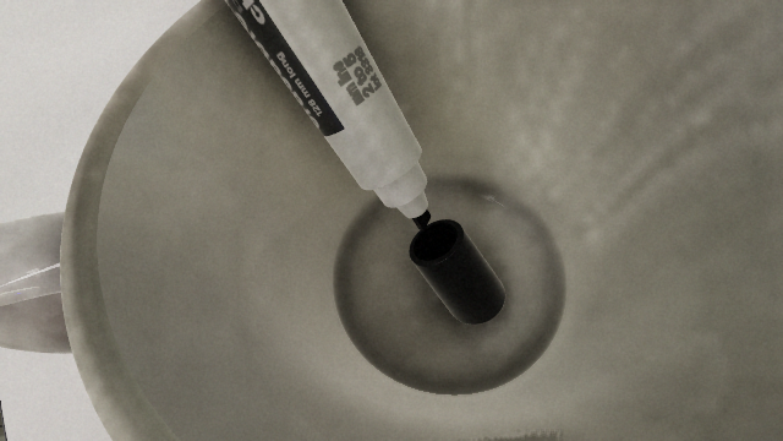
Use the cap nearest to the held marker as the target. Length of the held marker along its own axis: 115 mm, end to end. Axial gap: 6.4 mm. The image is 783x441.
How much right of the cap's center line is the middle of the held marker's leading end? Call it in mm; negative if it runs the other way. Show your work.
Leading end at (425, 226), cap at (434, 241)
Gap along the axis ≈ 6.4 mm
Pushed straight in, it lands at (435, 241)
Its miss has a component of 0.7 px right
Scale that way ≈ 3.6 px/mm
Offset = 0.7 / 3.6 = 0.2 mm
So: 0.2

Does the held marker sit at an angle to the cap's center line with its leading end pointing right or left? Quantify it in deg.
2 degrees left

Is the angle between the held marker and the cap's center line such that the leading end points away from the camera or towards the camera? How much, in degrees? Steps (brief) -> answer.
If it were straight, the held marker would be seen about 52° from end-on
It's seen about 55° from end-on
Its back end leans 55 - 52 = 3° away from the camera, so its leading end points towards the camera
So: 3 degrees towards

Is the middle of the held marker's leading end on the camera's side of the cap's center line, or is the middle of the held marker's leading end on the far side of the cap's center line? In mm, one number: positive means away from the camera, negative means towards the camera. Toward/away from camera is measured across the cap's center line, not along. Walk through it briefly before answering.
Leading end at (425, 226), cap at (434, 241)
Gap along the axis ≈ 6.4 mm
Pushed straight in, it lands at (435, 241)
Its miss has a component of 0.6 px towards the camera
Scale that way ≈ 2.4 px/mm
Offset = 0.6 / 2.4 = 0.2 mm
So: -0.2
